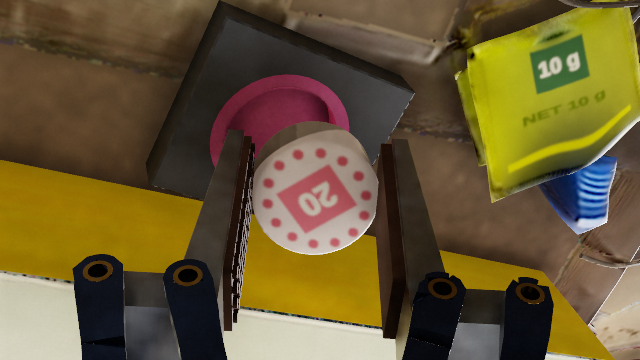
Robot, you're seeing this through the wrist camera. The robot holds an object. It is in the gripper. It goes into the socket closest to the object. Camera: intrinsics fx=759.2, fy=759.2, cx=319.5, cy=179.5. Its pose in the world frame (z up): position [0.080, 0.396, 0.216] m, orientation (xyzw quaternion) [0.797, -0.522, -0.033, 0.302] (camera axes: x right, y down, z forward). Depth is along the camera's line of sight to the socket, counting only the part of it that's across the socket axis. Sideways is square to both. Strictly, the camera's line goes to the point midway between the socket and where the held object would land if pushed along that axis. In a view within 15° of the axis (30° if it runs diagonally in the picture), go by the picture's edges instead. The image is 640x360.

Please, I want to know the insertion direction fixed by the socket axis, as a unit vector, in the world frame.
[0.00, 0.00, -1.00]
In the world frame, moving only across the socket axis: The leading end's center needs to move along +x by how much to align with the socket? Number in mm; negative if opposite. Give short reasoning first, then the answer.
Move right ≈ -3.6 mm, along [0.75, -0.66, 0.00]
Move farther from the camera ≈ -3.7 mm, along [-0.66, -0.75, 0.00]
x: -3.6 × 0.75 + -3.7 × -0.66 = -0.3 mm
So: -0.3
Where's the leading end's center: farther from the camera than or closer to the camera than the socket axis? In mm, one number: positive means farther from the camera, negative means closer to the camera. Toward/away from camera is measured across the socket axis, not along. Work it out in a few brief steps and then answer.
Leading end at (312, 177), socket at (281, 140)
Gap along the axis ≈ 20.2 mm
Pushed straight in, it lands at (295, 144)
Its miss has a component of 10.1 px farther from the camera
Scale that way ≈ 2.72 px/mm
Offset = 10.1 / 2.72 = 3.7 mm
So: 3.7
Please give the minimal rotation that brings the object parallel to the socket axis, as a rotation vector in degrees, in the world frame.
[13, -4, 0]
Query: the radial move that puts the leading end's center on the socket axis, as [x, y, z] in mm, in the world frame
[-0.3, 5.1, 0.0]
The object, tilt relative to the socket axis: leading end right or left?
right
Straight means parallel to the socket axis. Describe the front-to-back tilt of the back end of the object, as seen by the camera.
Leaning toward the camera
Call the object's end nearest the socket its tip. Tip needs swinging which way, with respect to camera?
Toward the camera.
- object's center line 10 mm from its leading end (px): (315, 191)
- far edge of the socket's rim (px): (302, 183)
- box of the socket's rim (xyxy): [223, 87, 337, 189]
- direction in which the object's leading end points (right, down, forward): [-0.09, -0.38, 0.92]
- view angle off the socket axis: 31 degrees
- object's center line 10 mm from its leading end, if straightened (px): (321, 196)
